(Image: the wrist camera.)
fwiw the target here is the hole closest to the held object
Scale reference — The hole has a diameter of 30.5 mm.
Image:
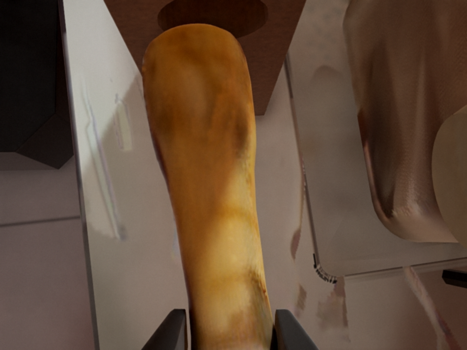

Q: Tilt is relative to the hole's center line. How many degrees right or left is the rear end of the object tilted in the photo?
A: 4° right.
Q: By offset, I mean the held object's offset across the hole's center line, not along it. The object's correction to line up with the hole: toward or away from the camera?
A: Away
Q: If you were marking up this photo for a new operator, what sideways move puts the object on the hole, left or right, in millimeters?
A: Right, 6 mm
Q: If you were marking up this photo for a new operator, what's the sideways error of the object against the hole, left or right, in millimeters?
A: Left, 6 mm
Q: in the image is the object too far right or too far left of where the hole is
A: too far left
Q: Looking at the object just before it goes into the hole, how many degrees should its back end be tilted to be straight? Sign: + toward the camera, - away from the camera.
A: -2°
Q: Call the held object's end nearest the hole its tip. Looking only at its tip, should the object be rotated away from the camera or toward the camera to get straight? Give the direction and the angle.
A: Toward the camera, 2°
